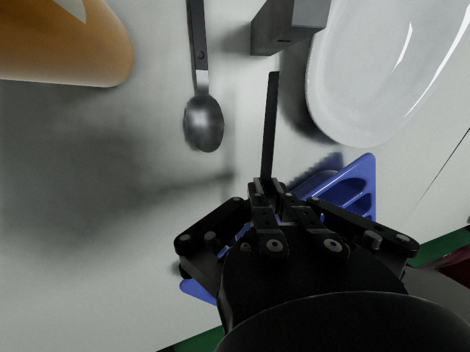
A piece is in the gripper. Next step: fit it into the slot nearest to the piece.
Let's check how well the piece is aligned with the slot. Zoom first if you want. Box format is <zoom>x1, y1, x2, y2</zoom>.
<zoom>220, 10, 320, 110</zoom>
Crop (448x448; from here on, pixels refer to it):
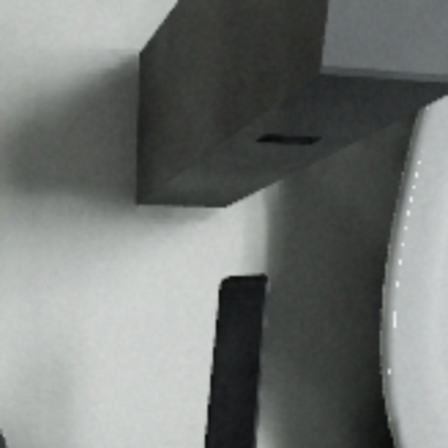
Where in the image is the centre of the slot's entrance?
(288, 139)
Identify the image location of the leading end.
(245, 275)
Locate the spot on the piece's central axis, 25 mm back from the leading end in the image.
(231, 431)
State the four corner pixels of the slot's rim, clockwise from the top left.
(253, 142), (265, 134), (324, 137), (310, 145)
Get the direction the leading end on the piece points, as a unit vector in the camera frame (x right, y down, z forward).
[0.00, -0.91, -0.41]
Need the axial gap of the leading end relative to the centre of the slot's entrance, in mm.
18.5 mm
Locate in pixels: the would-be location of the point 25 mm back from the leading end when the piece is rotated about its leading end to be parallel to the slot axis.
(230, 431)
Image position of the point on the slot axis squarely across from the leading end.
(273, 275)
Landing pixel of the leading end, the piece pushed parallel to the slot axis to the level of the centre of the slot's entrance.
(257, 139)
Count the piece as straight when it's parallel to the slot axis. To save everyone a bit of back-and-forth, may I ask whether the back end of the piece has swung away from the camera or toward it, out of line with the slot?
Toward
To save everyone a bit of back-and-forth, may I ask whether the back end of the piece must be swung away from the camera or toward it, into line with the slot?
Away
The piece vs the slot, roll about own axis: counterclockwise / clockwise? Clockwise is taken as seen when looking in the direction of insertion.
counterclockwise
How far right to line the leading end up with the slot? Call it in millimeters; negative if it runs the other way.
+4.9
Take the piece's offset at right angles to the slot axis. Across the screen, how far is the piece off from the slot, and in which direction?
4.9 mm to the left
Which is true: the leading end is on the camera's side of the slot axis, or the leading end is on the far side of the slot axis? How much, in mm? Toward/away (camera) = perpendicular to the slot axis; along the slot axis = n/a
camera's side, 1.8 mm
